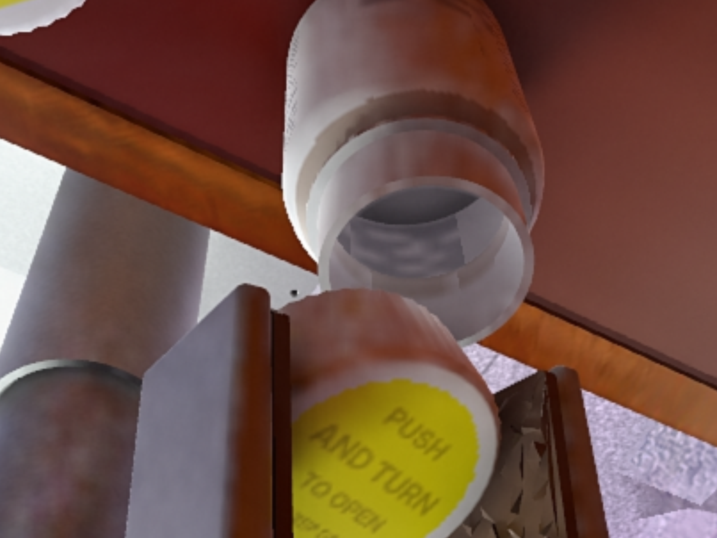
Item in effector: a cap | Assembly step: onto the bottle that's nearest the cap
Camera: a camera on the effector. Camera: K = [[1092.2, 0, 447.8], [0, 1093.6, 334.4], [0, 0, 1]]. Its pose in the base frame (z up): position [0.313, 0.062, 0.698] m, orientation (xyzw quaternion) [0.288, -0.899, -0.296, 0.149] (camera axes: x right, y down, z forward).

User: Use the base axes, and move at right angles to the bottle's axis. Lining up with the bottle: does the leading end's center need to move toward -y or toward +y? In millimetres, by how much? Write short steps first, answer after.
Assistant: Move to the right ≈ 14.5 mm, along [-0.78, -0.63, 0.00]
Move away from the viewer ≈ -8.7 mm, along [-0.63, 0.78, 0.00]
y: 14.5 × -0.63 + -8.7 × 0.78 = -15.9 mm
Answer: -y, 15.9 mm

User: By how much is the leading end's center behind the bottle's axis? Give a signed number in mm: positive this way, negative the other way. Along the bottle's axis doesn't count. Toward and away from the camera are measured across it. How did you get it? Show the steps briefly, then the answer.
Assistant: Leading end at (332, 408), bottle at (427, 270)
Gap along the axis ≈ 18.0 mm
Pushed straight on, it lands at (331, 326)
Its miss has a component of 48.3 px away from the viewer
Scale that way ≈ 5.56 px/mm
Offset = 48.3 / 5.56 = 8.7 mm
Answer: 8.7

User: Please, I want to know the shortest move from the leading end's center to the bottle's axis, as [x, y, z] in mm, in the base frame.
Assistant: [-5.8, -15.9, 0.0]

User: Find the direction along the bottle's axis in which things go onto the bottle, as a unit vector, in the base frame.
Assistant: [0.00, 0.00, -1.00]

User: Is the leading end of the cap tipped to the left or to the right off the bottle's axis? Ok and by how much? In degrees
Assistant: left, 17 deg

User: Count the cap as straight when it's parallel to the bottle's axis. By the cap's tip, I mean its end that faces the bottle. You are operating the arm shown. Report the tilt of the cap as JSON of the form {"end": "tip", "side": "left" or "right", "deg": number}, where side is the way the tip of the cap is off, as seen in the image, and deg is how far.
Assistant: {"end": "tip", "side": "left", "deg": 17}

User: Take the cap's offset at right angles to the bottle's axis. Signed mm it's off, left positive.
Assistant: 14.5 mm

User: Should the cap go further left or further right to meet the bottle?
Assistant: right

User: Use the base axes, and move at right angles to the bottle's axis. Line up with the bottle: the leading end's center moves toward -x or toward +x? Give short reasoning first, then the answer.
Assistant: Move to the right ≈ 14.5 mm, along [-0.78, -0.63, 0.00]
Move away from the viewer ≈ -8.7 mm, along [-0.63, 0.78, 0.00]
x: 14.5 × -0.78 + -8.7 × -0.63 = -5.8 mm
Answer: -x

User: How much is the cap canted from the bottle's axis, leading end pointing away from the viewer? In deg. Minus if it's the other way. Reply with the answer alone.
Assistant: 3

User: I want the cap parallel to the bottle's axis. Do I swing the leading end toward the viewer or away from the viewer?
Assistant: toward

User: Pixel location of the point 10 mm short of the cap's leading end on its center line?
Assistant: (356, 454)

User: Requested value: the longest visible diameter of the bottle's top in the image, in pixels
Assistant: 217 px

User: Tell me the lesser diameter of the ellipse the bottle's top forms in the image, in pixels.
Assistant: 178 px

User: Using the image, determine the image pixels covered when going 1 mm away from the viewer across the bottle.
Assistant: 5.7

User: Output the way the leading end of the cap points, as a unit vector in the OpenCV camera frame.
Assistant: [-0.38, -0.53, 0.75]

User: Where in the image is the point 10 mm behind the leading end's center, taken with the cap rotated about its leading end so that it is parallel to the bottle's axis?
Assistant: (333, 461)

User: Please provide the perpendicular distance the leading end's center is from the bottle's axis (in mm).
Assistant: 16.9 mm
